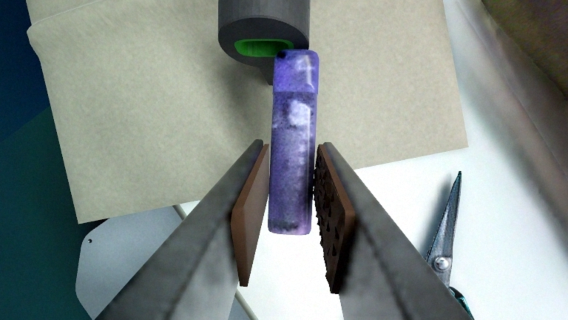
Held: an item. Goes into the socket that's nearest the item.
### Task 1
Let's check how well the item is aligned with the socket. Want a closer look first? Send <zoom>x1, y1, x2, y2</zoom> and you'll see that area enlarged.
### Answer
<zoom>210, 10, 410, 210</zoom>
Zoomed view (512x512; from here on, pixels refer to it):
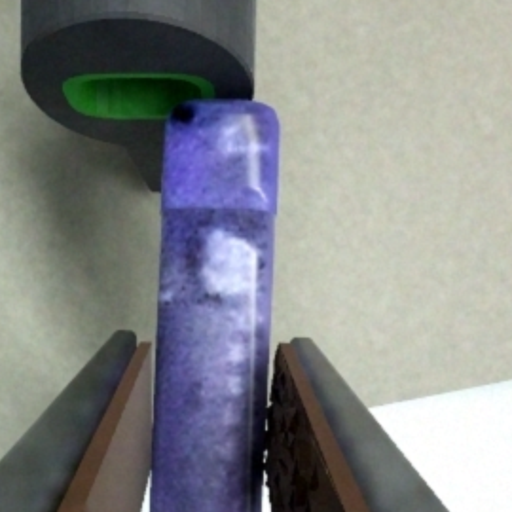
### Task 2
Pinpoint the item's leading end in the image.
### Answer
(222, 112)
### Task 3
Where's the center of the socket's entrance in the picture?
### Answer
(140, 97)
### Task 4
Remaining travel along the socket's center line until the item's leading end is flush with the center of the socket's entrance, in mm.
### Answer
1 mm
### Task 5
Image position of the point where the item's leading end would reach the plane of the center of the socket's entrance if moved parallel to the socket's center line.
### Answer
(222, 106)
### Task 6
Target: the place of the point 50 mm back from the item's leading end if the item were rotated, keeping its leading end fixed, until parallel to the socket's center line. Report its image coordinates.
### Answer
(216, 385)
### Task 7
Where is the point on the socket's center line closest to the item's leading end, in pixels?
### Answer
(140, 103)
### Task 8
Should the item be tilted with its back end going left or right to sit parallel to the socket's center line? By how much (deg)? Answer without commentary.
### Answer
Right, 1 degree
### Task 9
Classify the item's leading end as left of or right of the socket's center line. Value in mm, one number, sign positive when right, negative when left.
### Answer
15
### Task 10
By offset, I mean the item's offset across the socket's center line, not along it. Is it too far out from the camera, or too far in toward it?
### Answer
Too far out from the camera, 2 mm.
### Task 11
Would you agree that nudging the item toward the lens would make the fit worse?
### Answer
No
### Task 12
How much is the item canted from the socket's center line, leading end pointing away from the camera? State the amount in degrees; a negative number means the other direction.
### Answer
0
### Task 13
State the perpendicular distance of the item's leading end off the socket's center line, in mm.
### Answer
15 mm
